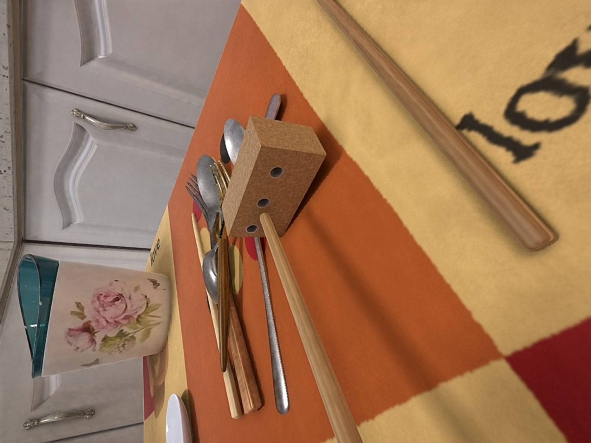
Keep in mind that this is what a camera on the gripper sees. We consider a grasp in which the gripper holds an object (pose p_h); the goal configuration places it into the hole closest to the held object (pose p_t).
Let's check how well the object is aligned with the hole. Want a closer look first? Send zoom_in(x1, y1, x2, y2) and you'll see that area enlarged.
zoom_in(220, 190, 320, 290)
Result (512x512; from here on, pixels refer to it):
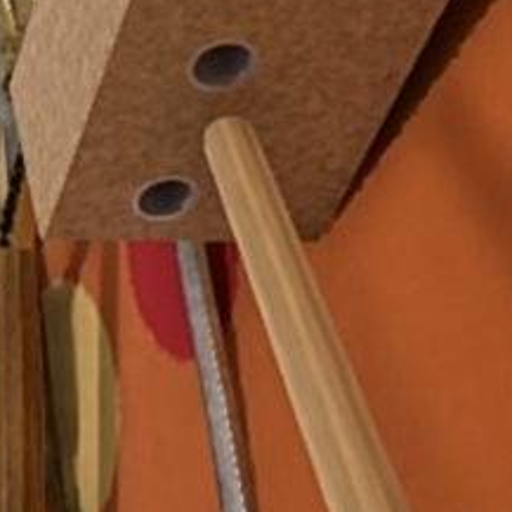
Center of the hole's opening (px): (223, 65)
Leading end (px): (226, 132)
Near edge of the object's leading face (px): (220, 113)
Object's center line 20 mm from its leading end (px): (276, 264)
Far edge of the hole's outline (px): (228, 84)
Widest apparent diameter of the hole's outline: 61 px
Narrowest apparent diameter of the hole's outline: 41 px
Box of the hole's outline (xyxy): [192, 43, 253, 86]
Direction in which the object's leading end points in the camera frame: [-0.30, -0.61, 0.74]
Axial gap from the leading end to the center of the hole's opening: 5.6 mm
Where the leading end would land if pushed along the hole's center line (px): (214, 91)
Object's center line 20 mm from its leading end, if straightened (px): (275, 293)
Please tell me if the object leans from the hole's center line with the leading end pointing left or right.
Left
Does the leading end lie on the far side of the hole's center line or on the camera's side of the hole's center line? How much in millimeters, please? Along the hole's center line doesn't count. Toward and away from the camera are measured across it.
3.5 mm to the far side
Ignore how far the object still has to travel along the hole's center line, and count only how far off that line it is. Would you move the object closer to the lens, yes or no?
Yes
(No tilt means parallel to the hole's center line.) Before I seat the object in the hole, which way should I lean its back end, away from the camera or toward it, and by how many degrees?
Away from the camera, by 11 degrees.
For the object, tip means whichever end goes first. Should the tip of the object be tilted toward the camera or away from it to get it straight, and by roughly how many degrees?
Toward the camera, 11°
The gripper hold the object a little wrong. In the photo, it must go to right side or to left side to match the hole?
Right side
